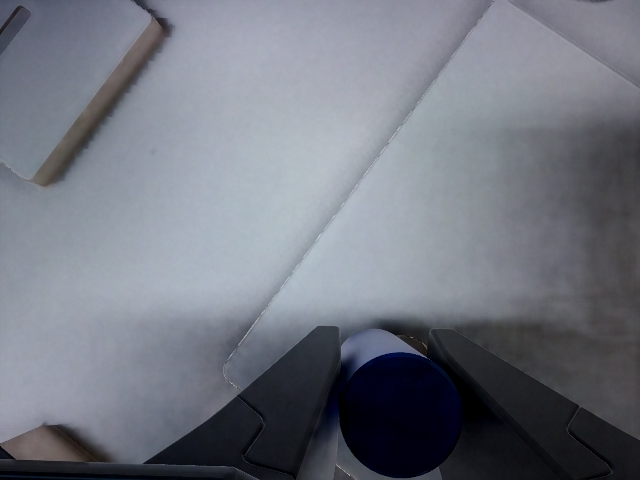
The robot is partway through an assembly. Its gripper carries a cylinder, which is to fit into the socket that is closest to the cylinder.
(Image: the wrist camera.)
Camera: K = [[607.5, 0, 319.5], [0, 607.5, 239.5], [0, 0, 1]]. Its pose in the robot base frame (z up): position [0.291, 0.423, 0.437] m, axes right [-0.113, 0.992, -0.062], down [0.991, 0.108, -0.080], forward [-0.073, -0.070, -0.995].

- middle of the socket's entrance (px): (399, 375)
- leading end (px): (373, 366)
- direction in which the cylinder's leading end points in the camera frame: [0.02, 0.08, 1.00]
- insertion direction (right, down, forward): [0.06, 0.08, 0.99]
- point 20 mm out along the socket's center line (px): (407, 390)
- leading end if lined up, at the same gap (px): (400, 376)
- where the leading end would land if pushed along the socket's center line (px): (373, 365)
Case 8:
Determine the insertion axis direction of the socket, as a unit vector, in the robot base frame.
[0.00, 0.00, -1.00]
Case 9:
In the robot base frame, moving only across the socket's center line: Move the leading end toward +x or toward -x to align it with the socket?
+x
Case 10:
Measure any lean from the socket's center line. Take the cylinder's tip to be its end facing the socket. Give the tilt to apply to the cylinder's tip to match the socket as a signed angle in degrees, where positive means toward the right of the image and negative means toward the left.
+3°
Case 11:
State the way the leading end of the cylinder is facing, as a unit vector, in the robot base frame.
[0.01, -0.04, -1.00]
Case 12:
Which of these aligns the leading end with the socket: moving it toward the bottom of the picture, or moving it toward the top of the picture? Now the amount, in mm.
2.0 mm down
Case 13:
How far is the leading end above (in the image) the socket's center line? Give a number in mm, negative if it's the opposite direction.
2.0
